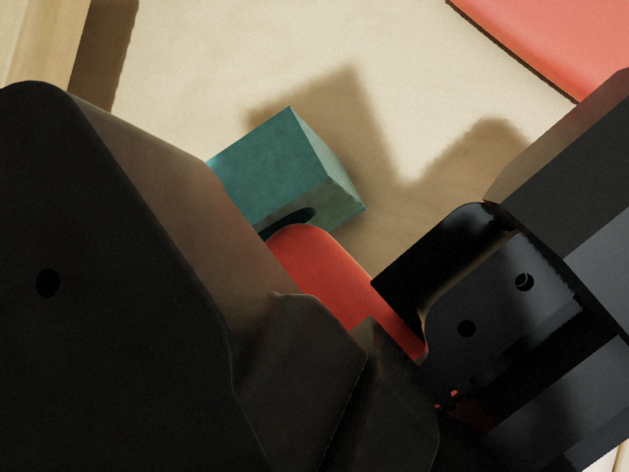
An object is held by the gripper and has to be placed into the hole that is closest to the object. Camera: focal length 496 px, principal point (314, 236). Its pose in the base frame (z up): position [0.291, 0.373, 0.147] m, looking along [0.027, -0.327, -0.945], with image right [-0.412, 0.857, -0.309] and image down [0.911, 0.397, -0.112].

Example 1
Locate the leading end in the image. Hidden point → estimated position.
(275, 237)
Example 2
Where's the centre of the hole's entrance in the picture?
(275, 232)
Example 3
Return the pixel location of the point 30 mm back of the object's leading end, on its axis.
(321, 298)
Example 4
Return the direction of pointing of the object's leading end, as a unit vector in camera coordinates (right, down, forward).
[-0.58, -0.73, 0.35]
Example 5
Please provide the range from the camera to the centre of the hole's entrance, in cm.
19.4 cm
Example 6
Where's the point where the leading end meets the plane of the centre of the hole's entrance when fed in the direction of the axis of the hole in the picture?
(272, 232)
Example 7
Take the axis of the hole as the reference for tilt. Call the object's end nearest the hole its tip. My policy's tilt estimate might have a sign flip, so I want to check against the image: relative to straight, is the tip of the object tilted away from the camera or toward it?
The tip is tilted away from the camera.
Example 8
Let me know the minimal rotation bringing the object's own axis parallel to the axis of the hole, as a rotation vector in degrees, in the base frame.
[-3, 2, -11]
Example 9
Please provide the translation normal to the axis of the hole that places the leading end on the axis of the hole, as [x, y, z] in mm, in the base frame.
[-0.1, 0.1, -2.2]
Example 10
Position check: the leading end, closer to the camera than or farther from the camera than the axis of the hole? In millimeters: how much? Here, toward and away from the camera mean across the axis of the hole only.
closer, 2.0 mm
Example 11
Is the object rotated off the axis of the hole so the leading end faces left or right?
left
